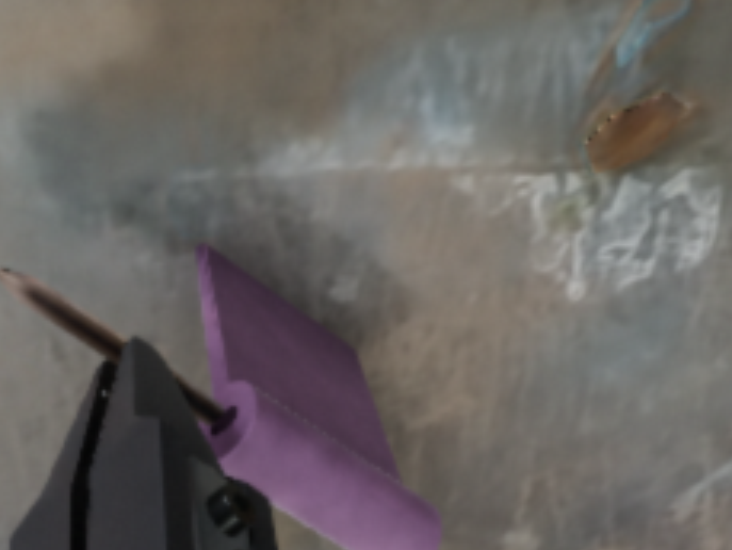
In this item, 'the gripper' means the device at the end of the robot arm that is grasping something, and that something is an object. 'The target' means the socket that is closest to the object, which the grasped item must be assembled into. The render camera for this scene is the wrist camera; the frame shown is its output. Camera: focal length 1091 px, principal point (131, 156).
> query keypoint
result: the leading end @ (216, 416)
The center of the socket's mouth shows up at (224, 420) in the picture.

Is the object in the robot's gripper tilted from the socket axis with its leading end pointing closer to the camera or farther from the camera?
farther
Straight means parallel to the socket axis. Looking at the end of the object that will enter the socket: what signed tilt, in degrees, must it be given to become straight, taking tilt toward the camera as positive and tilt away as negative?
2°
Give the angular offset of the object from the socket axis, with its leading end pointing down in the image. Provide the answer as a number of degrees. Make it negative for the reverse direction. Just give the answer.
1
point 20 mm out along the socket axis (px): (129, 360)
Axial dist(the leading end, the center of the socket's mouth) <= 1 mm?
yes
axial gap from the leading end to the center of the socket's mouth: 0 mm
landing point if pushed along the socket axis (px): (217, 416)
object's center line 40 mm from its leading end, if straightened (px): (20, 291)
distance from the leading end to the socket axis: 2 mm
